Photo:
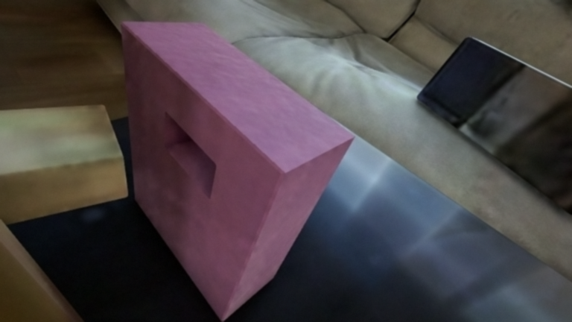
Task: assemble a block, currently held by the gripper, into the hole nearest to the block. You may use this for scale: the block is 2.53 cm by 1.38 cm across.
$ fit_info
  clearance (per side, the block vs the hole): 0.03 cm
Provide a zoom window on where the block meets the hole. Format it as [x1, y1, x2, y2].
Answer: [0, 0, 290, 290]
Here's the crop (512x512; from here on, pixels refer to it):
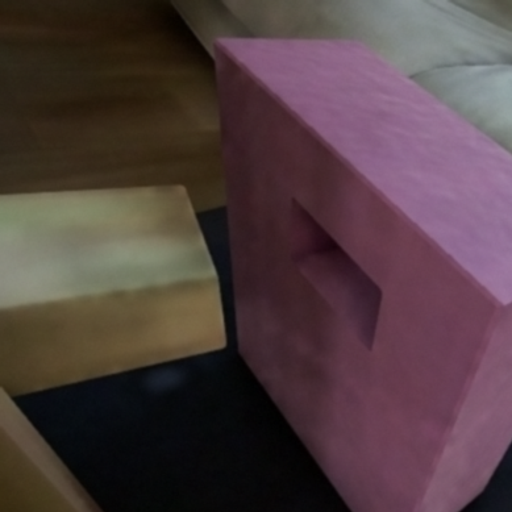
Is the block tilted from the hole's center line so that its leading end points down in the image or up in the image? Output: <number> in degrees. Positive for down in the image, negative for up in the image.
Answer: +9
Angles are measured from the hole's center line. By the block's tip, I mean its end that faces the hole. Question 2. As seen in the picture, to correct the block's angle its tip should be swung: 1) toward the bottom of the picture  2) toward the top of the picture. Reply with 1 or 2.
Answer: 2
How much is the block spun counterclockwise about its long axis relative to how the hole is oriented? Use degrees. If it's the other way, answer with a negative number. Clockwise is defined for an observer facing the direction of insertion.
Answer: +5
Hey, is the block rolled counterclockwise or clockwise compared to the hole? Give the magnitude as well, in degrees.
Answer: Counterclockwise, 5°
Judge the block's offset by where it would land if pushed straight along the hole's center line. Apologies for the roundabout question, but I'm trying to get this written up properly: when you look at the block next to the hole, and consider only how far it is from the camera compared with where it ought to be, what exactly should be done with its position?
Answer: Move it closer to the camera
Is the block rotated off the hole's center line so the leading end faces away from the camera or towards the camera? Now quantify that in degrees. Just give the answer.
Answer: Towards, 9°
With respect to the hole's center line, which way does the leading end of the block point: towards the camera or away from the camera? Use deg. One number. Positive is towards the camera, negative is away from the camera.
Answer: +9
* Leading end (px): (205, 262)
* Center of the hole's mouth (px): (331, 273)
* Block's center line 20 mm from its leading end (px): (28, 286)
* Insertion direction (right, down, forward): [0.67, -0.32, 0.67]
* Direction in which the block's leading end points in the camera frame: [0.79, -0.18, 0.58]
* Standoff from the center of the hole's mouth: 15.1 mm
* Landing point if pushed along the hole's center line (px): (298, 237)
